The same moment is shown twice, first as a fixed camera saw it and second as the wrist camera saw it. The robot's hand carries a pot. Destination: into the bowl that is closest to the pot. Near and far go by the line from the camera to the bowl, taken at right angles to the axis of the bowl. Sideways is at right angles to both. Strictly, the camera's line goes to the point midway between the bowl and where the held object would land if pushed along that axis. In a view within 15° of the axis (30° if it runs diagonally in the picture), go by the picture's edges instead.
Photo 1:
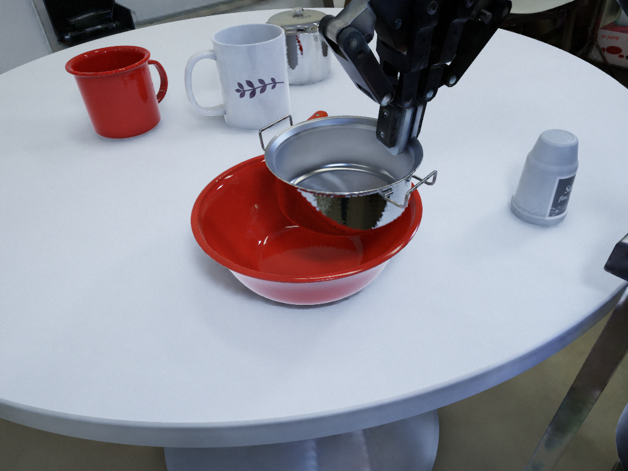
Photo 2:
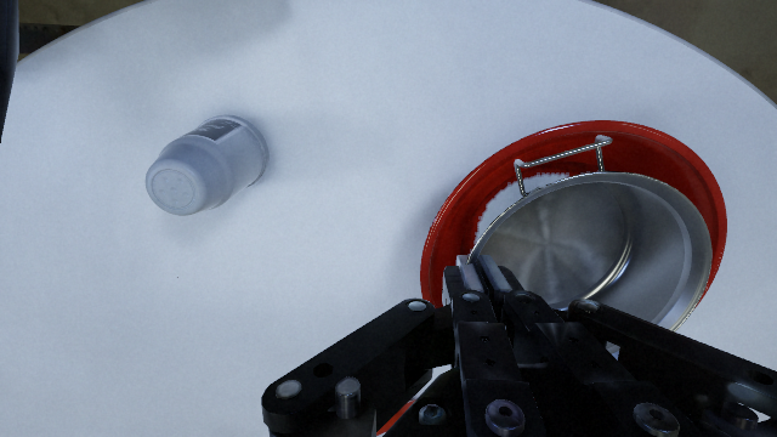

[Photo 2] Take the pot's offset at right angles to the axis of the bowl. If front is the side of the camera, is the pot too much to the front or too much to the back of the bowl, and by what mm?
Too much to the front, 27.9 mm.

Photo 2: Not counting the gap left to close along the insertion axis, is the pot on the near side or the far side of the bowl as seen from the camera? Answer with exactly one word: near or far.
near

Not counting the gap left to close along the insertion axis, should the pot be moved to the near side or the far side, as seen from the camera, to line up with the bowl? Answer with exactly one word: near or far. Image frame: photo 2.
far
